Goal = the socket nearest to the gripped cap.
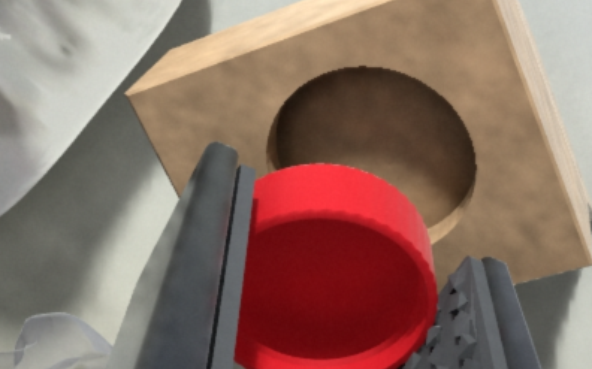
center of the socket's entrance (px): (369, 166)
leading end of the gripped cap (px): (320, 251)
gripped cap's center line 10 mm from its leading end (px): (320, 299)
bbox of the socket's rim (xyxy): [266, 66, 476, 258]
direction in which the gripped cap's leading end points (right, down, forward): [0.00, -0.51, 0.86]
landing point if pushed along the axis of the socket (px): (358, 154)
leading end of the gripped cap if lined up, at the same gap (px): (333, 265)

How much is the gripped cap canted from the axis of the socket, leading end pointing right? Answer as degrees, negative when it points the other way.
-12

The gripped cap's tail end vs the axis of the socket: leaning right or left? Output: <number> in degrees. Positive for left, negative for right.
-12

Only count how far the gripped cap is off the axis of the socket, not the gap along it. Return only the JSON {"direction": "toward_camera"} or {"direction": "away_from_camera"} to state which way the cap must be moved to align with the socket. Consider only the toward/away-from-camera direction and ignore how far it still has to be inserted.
{"direction": "away_from_camera"}

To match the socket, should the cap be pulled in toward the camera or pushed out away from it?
Pushed out

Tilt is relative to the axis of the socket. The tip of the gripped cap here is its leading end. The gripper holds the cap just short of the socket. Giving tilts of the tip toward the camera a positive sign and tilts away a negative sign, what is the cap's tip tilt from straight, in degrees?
+3°
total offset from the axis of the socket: 2.7 mm
